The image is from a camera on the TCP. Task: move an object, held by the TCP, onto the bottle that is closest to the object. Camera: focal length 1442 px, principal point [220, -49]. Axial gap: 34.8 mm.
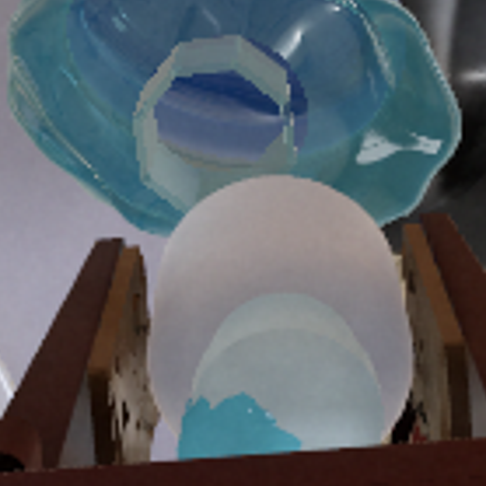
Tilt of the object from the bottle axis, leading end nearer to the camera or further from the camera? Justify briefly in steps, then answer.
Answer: Leading end at [277, 291]
30 mm back along its center line: [281, 402]
If it were straight, that would be at [280, 394]
The difference has a component of 8.0 px further from the camera
At about 8.82 px/mm, that's 8.0 / 8.82 = 0.9 mm
Its tail end leans asin(0.9 / 30) = 2° that way, so its leading end points nearer to the camera
Answer: nearer

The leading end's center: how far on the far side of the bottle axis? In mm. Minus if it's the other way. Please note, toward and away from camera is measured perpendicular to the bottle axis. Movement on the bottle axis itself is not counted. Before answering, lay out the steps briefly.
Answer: Leading end at [277, 291], bottle at [214, 141]
Gap along the axis ≈ 34.8 mm
Pushed straight on, it lands at [274, 207]
Its miss has a component of 63.2 px further from the camera
Scale that way ≈ 6.4 px/mm
Offset = 63.2 / 6.4 = 9.9 mm
Answer: 9.9

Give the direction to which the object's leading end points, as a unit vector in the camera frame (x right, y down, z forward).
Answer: [0.02, -0.17, 0.99]

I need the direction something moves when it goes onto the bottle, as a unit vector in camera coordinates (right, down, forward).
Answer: [0.03, -0.14, 0.99]

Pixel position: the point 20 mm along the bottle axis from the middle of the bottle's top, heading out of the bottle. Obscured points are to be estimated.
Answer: [209, 179]

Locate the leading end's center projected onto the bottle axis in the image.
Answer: [205, 213]

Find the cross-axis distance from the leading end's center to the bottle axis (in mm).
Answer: 13.7 mm
